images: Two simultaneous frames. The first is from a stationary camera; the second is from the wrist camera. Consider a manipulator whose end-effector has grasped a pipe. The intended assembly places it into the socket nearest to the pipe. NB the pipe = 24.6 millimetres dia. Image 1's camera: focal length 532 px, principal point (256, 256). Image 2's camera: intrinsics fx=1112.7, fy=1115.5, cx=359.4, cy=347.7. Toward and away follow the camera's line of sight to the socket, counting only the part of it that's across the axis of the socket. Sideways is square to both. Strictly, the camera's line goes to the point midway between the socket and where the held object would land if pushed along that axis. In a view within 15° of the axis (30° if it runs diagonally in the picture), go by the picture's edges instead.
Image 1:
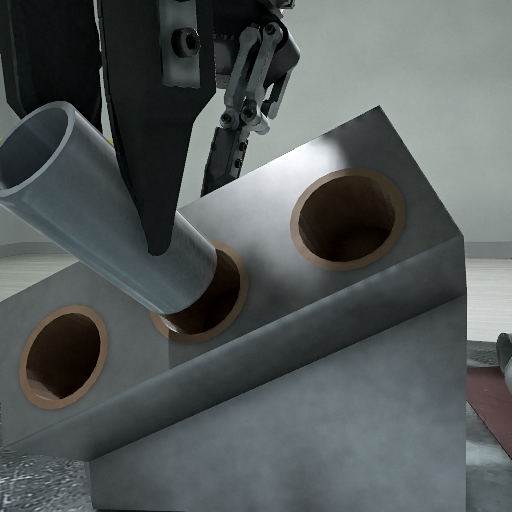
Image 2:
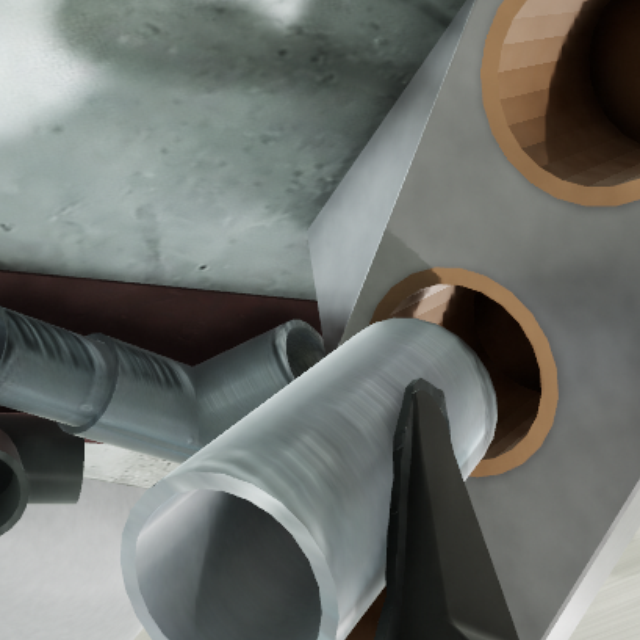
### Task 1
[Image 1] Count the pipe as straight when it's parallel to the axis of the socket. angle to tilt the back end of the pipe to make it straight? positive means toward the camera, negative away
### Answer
+10°
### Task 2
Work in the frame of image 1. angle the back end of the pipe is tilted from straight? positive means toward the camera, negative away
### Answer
-10°
